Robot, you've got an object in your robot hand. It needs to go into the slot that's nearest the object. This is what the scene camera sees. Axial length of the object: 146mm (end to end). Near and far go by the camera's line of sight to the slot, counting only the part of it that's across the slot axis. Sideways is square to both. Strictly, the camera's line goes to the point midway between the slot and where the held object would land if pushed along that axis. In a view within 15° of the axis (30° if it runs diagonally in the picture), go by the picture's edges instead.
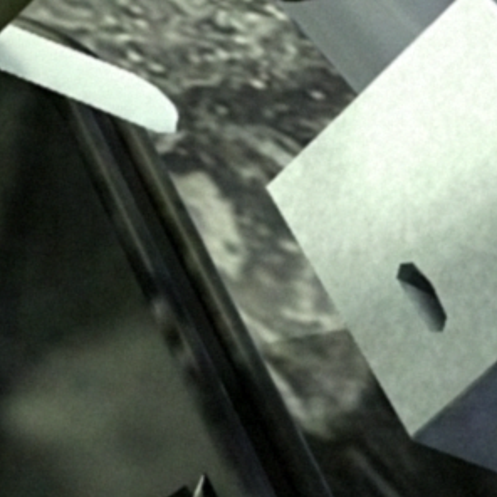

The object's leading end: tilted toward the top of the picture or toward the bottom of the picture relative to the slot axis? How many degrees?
7° up
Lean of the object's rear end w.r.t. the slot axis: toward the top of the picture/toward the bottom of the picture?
down
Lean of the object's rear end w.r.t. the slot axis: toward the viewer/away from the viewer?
away
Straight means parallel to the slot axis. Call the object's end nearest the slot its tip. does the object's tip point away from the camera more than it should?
no
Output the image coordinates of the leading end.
(172, 111)
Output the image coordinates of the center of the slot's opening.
(422, 295)
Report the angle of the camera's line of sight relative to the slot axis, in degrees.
38
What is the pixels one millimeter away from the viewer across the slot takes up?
4.7
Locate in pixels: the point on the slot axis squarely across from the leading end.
(157, 158)
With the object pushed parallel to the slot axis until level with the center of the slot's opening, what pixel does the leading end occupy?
(433, 257)
